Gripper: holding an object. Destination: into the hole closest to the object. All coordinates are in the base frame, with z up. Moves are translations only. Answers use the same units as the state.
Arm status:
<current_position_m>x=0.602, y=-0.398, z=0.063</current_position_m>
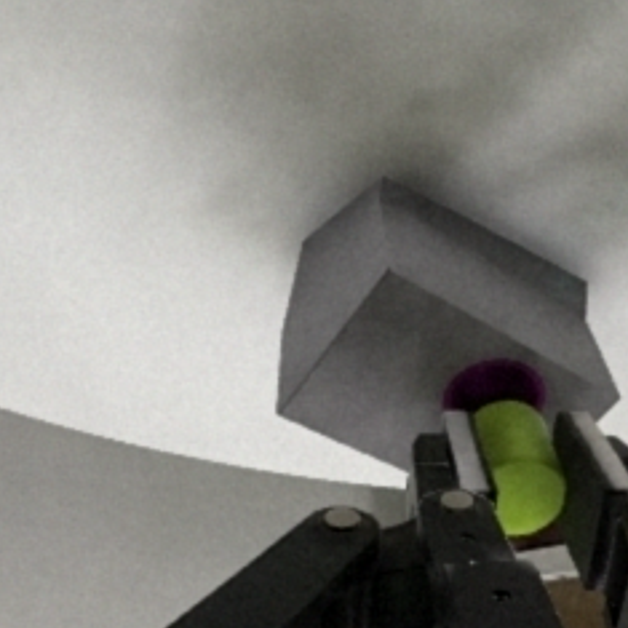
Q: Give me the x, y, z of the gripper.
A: x=0.602, y=-0.398, z=0.063

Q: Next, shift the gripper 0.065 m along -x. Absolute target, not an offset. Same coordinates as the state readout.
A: x=0.537, y=-0.398, z=0.063
